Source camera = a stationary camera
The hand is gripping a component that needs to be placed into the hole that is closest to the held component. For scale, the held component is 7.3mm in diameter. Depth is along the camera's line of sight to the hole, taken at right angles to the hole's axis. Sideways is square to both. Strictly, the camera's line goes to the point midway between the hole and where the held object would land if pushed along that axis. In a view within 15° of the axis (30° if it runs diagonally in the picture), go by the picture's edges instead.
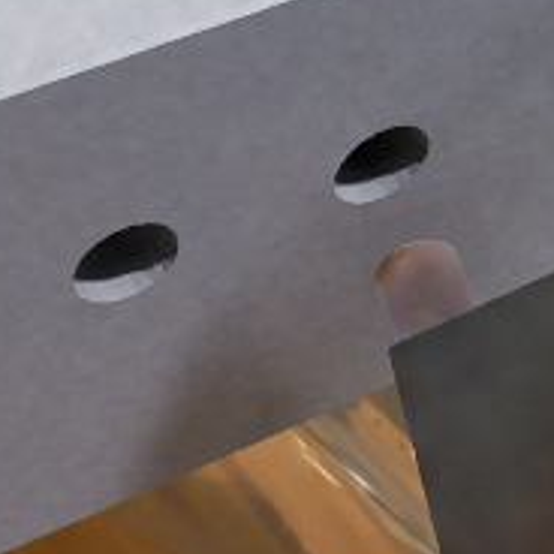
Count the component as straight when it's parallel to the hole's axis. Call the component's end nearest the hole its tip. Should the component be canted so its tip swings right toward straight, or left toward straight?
Left
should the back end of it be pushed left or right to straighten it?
right
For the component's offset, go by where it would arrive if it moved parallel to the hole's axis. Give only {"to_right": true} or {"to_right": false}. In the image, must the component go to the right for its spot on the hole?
{"to_right": true}
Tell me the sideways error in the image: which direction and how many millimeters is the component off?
Left, 2.3 mm
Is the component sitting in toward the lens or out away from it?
out
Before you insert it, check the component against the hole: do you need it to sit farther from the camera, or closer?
Closer
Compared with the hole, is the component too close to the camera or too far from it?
Too far
